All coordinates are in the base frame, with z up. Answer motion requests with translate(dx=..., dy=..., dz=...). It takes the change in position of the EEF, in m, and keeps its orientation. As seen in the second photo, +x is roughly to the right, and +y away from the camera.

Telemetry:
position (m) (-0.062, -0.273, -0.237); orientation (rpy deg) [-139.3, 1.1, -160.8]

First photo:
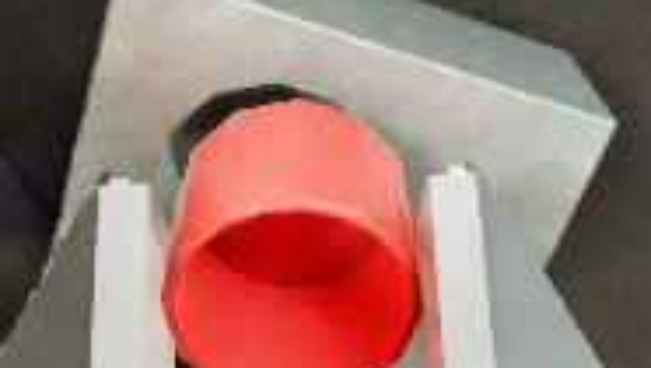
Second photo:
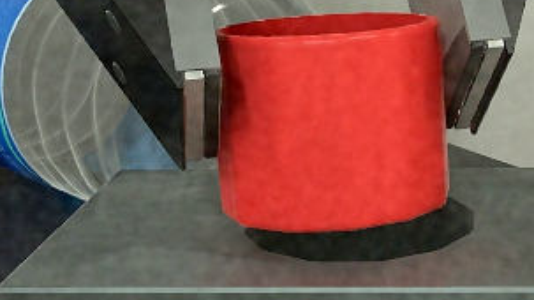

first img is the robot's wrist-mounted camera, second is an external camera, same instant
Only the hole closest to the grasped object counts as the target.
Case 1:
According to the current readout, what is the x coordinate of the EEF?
-0.062
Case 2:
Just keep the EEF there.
translate(dx=0.000, dy=0.000, dz=0.000)
